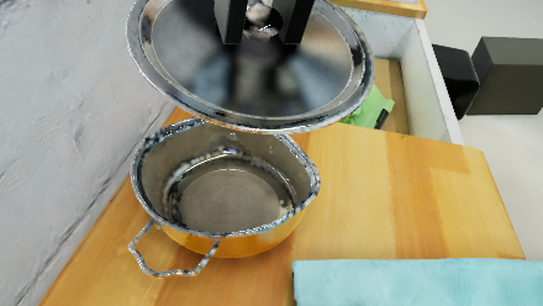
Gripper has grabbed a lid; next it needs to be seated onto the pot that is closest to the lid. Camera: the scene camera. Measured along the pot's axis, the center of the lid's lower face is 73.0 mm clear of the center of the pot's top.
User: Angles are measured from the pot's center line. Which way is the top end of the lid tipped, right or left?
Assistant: It's tipped right.

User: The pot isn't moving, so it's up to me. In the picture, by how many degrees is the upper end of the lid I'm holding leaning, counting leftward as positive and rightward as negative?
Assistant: -5°

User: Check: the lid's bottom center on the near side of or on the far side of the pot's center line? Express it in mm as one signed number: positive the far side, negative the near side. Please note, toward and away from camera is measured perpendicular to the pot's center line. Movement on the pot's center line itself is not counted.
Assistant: -6.1

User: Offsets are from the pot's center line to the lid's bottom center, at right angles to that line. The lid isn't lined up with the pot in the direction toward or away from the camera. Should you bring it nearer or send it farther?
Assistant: Farther

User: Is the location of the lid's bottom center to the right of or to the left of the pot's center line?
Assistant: Right

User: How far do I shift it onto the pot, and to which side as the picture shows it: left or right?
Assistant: 10.3 mm to the left

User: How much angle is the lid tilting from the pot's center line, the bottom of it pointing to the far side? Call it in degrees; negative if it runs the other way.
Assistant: 13

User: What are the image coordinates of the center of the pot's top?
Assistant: [227, 165]

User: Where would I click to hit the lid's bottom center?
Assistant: [255, 43]

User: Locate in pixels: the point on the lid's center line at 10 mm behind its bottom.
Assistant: [260, 20]

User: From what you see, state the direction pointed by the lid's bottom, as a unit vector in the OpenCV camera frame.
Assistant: [-0.18, 0.54, 0.82]

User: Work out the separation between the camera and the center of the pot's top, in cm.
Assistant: 20.1 cm

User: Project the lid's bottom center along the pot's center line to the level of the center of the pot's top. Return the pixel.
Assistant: [245, 173]

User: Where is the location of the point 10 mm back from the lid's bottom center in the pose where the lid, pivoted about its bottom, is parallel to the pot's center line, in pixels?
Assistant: [257, 17]
